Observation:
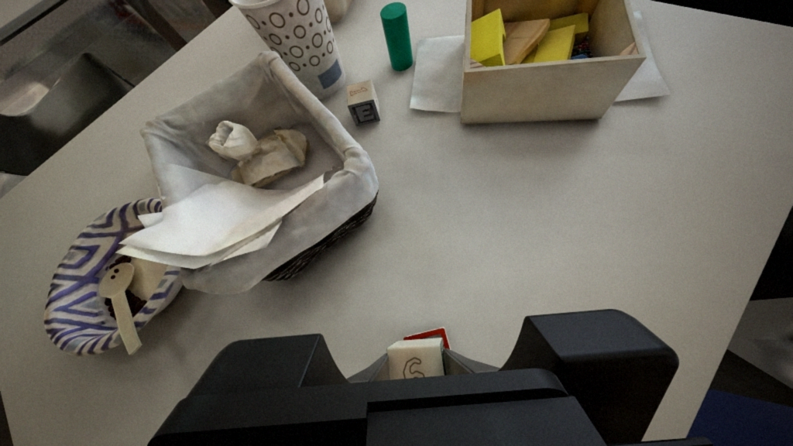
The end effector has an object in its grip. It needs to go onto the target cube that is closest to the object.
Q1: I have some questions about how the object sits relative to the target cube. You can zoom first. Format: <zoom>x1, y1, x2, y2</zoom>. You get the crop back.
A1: <zoom>390, 290, 530, 430</zoom>
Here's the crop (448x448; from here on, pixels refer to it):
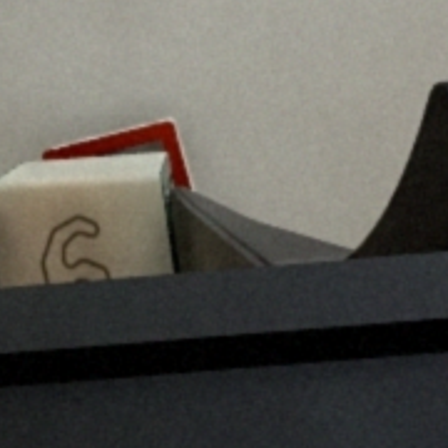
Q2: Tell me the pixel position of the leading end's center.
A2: (104,236)
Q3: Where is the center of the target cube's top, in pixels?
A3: (124,210)
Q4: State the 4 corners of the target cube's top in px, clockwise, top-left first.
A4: (39,151), (172,118), (216,274), (73,307)
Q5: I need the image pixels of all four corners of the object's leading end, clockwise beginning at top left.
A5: (23,161), (169,150), (193,319), (38,325)
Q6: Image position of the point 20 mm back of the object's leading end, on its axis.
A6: (91,262)
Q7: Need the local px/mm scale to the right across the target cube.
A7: 4.8
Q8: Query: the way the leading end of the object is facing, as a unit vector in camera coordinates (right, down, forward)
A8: [0.21, 0.29, 0.93]
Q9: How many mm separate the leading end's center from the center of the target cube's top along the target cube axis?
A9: Can't tell exactly when looking along the axis: roughly 0 to 17 mm. A look from the side would settle it.
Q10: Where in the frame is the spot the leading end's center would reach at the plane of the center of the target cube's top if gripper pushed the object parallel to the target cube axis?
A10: (108,231)
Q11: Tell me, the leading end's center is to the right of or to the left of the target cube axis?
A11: left
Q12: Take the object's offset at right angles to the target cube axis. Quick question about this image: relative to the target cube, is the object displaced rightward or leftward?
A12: It's displaced leftward.
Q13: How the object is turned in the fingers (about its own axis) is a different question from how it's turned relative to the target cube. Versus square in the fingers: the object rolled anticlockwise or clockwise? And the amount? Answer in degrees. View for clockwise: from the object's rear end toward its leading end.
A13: 1° anticlockwise
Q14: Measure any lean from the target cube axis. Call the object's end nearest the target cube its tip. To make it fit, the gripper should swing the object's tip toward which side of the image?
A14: Left
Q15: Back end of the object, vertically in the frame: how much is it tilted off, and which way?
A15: 4°, down
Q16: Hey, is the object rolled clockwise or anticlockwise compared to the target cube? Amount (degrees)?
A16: 8° clockwise
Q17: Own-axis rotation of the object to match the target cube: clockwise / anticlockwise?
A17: anticlockwise
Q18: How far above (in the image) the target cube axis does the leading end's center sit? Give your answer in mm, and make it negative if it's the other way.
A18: -4
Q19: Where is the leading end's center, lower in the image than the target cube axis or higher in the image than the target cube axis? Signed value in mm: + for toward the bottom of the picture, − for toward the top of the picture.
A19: 4
